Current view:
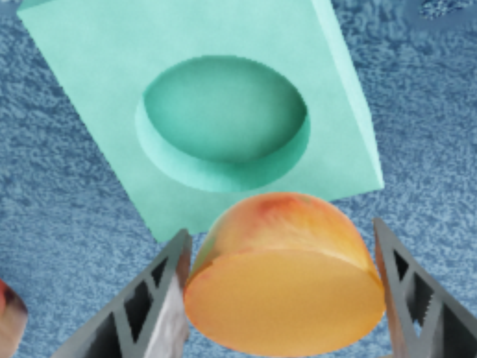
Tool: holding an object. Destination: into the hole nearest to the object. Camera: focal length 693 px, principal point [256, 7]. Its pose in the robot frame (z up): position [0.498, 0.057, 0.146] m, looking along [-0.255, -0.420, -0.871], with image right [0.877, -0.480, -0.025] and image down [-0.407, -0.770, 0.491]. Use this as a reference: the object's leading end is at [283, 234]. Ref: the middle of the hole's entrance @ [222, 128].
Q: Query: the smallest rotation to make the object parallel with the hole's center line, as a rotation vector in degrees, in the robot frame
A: [-7, 3, 0]
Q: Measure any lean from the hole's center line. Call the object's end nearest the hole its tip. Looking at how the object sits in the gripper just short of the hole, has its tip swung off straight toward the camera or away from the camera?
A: Its tip has swung 7° toward the camera.
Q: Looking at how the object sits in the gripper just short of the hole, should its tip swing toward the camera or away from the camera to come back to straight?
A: Its tip should swing 7° away from the camera.
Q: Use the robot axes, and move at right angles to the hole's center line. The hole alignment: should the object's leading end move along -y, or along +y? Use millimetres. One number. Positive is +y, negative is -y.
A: 22.2
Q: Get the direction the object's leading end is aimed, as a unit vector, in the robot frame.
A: [0.06, 0.11, -0.99]
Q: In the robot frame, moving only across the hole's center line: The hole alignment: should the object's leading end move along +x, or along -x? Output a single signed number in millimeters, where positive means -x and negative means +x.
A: 3.2
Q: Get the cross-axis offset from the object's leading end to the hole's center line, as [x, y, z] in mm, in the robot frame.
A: [-3.2, 22.2, 0.0]
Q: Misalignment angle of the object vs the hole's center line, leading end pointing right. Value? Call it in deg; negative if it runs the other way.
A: 0
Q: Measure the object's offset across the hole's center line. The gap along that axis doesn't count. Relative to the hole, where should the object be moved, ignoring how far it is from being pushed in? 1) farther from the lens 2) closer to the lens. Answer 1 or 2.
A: 2
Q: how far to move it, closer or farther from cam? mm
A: closer, 17.4 mm
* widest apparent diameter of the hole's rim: 175 px
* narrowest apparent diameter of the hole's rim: 137 px
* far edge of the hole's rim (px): [222, 192]
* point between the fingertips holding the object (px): [284, 249]
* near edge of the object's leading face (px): [287, 188]
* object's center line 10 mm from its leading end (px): [283, 277]
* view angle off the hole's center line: 40°
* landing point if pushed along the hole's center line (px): [282, 189]
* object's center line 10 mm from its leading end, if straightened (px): [283, 273]
